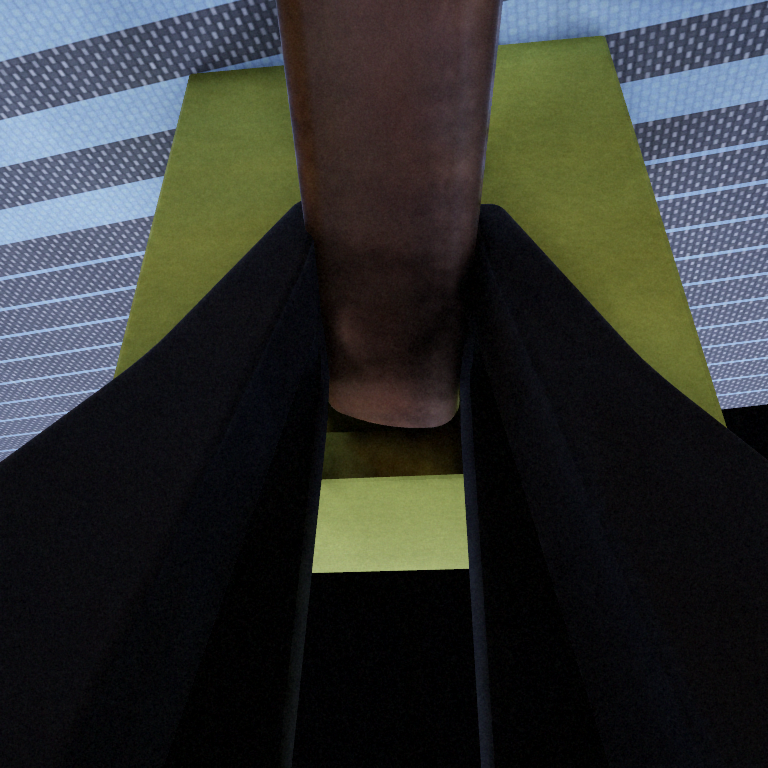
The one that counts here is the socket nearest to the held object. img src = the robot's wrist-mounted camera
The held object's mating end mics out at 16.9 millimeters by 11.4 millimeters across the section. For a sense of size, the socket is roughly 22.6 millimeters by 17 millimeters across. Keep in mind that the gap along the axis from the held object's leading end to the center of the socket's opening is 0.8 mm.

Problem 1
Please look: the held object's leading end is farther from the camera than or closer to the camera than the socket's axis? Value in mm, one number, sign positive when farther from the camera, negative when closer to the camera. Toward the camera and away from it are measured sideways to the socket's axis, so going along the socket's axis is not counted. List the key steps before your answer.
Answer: Leading end at (393, 397), socket at (376, 376)
Gap along the axis ≈ 0.8 mm
Pushed straight in, it lands at (393, 399)
Its miss has a component of 25.9 px closer to the camera
Scale that way ≈ 6.23 px/mm
Offset = 25.9 / 6.23 = 4.2 mm
=> -4.2
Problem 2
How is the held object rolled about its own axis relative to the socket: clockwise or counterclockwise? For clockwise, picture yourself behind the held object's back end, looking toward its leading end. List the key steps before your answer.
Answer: Across its leading end, its midline runs from (342, 389) to (444, 404)
Matched to the socket, that would run from (341, 397) to (444, 396)
So it's rolled about 11° clockwise
=> Clockwise
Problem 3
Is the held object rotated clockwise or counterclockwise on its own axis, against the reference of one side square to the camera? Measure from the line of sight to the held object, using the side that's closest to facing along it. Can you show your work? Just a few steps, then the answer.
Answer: Across its leading end, its midline runs from (342, 389) to (444, 404)
Square to the camera, that would run from (341, 397) to (444, 396)
So it's rolled about 11° clockwise
=> Clockwise
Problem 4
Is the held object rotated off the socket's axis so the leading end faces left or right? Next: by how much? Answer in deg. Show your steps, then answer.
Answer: Leading end at (393, 397)
30 mm back along its center line: (391, 220)
If it were straight, that would be at (366, 242)
The difference has a component of 29.3 px right
At about 10.43 px/mm, that's 29.3 / 10.43 = 2.8 mm
Its back end leans asin(2.8 / 30) = 5° that way, so its leading end points left
=> Left, 5°
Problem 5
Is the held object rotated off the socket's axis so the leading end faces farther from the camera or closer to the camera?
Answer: Closer
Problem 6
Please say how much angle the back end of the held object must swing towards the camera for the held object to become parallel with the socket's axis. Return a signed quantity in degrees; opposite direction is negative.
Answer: 5
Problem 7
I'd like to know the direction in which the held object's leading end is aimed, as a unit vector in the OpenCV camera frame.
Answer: [0.02, 0.59, 0.81]
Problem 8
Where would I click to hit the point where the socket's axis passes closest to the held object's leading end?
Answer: (375, 373)
